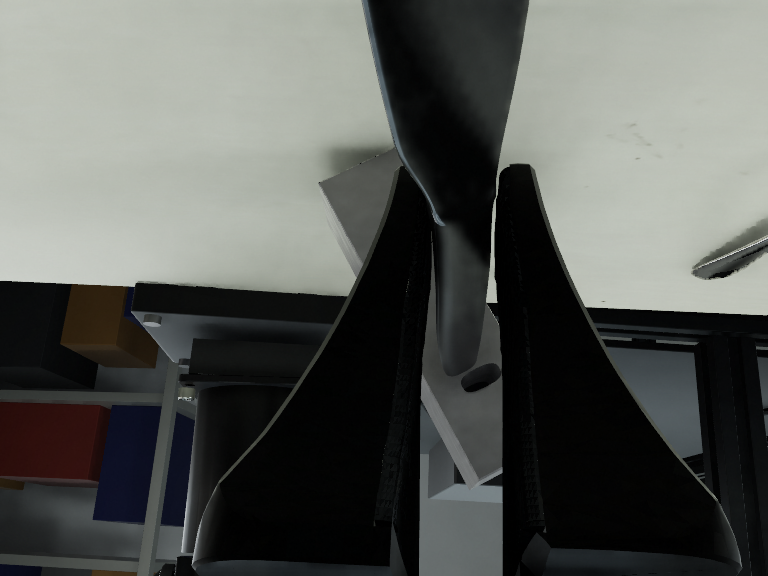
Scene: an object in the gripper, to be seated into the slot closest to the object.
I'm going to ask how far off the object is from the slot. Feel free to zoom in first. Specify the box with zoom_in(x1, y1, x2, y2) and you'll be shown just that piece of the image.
zoom_in(370, 290, 520, 440)
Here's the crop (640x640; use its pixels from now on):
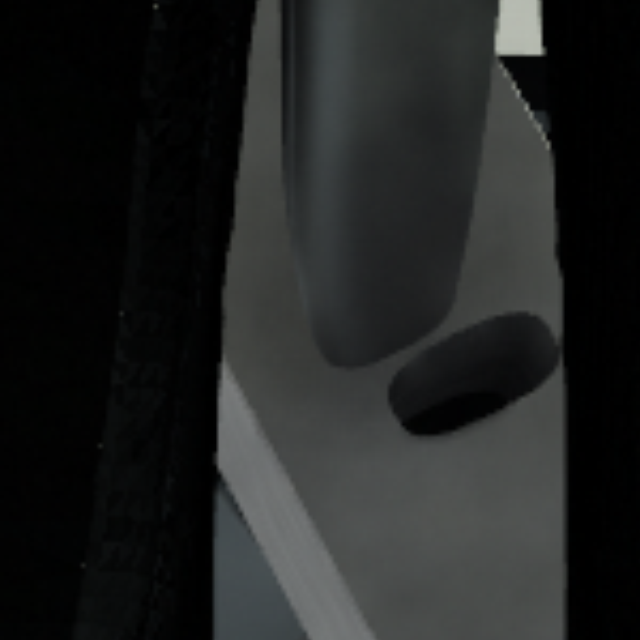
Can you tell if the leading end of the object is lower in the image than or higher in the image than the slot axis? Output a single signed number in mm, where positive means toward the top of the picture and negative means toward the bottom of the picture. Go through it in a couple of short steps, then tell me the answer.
Leading end at (383, 324), slot at (473, 373)
Gap along the axis ≈ 4.9 mm
Pushed straight in, it lands at (378, 340)
Its miss has a component of 33.2 px toward the top of the picture
Scale that way ≈ 14.35 px/mm
Offset = 33.2 / 14.35 = 2.3 mm
=> 2.3
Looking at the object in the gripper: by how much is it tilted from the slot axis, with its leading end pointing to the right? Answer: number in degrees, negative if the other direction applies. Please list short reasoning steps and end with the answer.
Leading end at (383, 324)
50 mm back along its center line: (384, 102)
If it were straight, that would be at (448, 101)
The difference has a component of 63.5 px to the left
At about 19.05 px/mm, that's 63.5 / 19.05 = 3.3 mm
Its rear end leans asin(3.3 / 50) = 4° that way, so its leading end points to the right
=> 4
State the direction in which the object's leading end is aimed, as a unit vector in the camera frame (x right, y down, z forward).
[0.09, 0.33, 0.94]
